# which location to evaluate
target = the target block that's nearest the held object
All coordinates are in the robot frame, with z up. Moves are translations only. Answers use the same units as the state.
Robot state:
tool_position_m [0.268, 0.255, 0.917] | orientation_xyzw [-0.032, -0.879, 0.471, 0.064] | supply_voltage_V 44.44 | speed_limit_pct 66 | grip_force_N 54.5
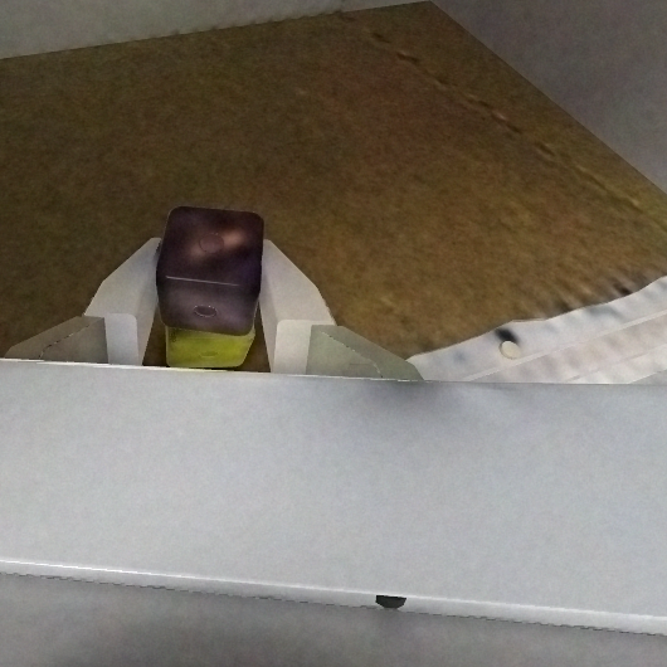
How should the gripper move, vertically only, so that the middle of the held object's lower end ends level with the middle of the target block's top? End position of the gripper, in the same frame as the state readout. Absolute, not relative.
[0.268, 0.255, 0.915]
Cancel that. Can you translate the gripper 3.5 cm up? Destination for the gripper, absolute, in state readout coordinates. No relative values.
[0.268, 0.255, 0.952]
